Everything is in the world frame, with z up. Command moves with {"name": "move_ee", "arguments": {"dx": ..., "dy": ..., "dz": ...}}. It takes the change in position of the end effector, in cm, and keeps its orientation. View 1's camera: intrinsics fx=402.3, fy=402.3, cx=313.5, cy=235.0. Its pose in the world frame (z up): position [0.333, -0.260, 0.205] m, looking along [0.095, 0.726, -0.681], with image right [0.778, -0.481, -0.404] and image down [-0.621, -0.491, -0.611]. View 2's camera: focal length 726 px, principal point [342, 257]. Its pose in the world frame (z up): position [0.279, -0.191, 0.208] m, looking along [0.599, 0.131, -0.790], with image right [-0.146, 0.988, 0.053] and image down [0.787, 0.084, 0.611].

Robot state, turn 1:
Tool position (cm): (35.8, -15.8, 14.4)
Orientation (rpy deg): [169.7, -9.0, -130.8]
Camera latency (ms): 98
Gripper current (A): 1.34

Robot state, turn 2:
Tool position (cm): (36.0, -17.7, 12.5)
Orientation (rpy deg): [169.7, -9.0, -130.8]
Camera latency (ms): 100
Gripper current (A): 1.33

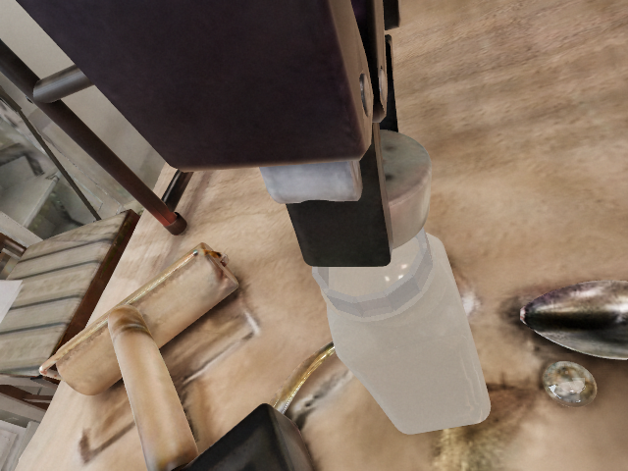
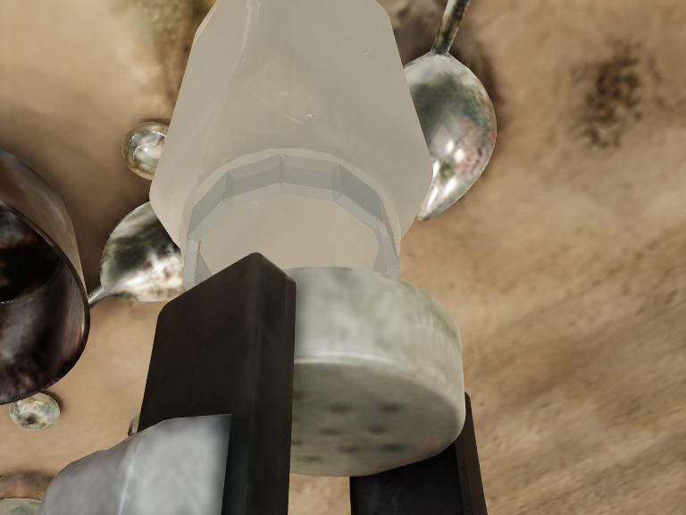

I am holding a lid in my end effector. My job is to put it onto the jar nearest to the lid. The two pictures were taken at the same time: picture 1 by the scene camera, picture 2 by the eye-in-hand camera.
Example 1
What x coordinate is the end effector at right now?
36.0
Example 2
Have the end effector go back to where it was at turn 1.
{"name": "move_ee", "arguments": {"dx": -0.2, "dy": 1.9, "dz": 1.9}}
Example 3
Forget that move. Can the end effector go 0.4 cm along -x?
{"name": "move_ee", "arguments": {"dx": -0.4, "dy": 0.0, "dz": 0.0}}
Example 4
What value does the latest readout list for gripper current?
1.33 A
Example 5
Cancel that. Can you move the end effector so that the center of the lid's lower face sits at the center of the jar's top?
{"name": "move_ee", "arguments": {"dx": -0.6, "dy": -0.7, "dz": -0.8}}
